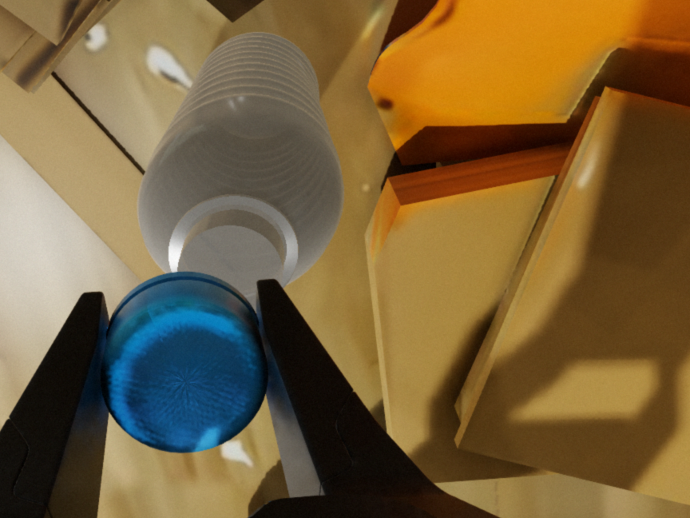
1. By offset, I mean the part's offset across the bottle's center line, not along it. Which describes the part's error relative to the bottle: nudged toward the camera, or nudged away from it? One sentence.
It's nudged toward the camera.
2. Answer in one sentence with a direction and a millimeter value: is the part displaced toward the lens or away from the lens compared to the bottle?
It is displaced 2.6 mm toward the lens.
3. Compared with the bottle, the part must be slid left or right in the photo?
Right
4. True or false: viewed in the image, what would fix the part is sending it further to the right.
True
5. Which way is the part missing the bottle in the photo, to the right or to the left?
It's missing it to the left.
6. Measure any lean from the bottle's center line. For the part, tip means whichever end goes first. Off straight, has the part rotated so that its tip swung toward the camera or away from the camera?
Away from the camera
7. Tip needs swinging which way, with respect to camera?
Toward the camera.
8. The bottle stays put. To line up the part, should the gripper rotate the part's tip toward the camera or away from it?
Rotate the tip 9.3° toward the camera.
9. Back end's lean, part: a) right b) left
a
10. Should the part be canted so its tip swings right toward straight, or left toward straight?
Right
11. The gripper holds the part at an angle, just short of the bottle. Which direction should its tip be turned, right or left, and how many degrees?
Right, 4.3 degrees
